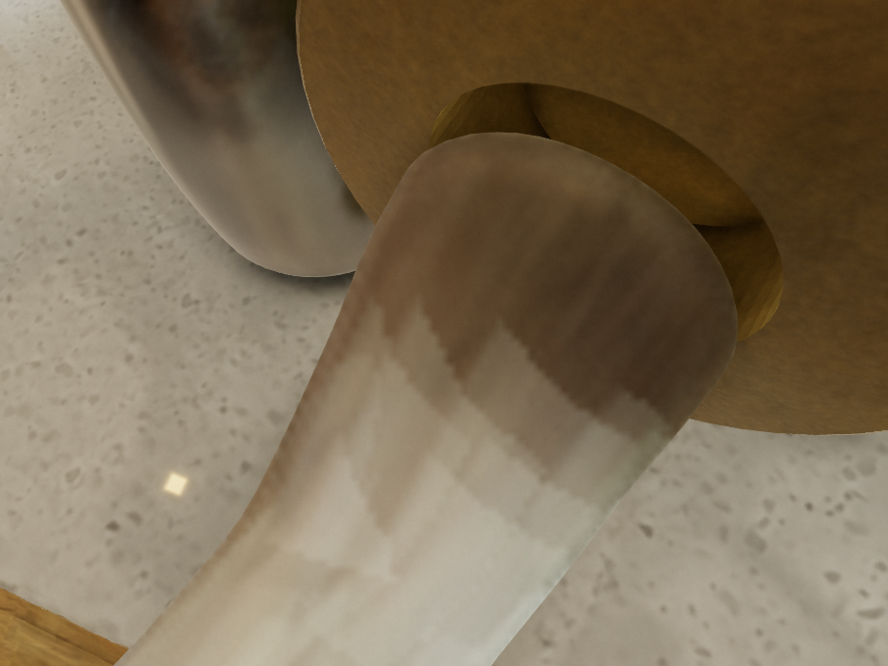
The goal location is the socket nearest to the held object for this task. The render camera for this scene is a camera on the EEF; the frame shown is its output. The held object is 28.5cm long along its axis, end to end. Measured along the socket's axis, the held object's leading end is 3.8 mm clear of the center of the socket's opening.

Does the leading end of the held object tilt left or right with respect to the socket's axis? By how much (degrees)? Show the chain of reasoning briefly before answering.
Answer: Leading end at [572, 247]
50 mm back along its center line: [360, 579]
If it were straight, that would be at [359, 579]
The difference has a component of 1.1 px right
At about 8.87 px/mm, that's 1.1 / 8.87 = 0.1 mm
Its back end leans asin(0.1 / 50) = 0° that way
=> 0°
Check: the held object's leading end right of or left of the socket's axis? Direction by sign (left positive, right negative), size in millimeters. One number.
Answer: 0.7
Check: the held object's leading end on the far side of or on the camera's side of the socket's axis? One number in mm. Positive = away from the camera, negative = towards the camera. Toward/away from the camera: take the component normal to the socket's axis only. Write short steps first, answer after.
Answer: Leading end at [572, 247], socket at [585, 235]
Gap along the axis ≈ 3.8 mm
Pushed straight in, it lands at [585, 226]
Its miss has a component of 8.1 px towards the camera
Scale that way ≈ 4.39 px/mm
Offset = 8.1 / 4.39 = 1.8 mm
=> -1.8
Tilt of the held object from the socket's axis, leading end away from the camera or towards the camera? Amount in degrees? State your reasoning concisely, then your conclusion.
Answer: Leading end at [572, 247]
50 mm back along its center line: [360, 579]
If it were straight, that would be at [359, 579]
The difference has a component of 0.2 px away from the camera
At about 0.61 px/mm, that's 0.2 / 0.61 = 0.3 mm
Its back end leans asin(0.3 / 50) = 0° that way
=> 0°
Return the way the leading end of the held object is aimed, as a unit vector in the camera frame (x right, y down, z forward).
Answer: [0.55, -0.81, 0.22]
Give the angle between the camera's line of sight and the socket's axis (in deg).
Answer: 56
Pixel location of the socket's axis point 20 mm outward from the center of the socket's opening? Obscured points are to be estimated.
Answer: [511, 351]
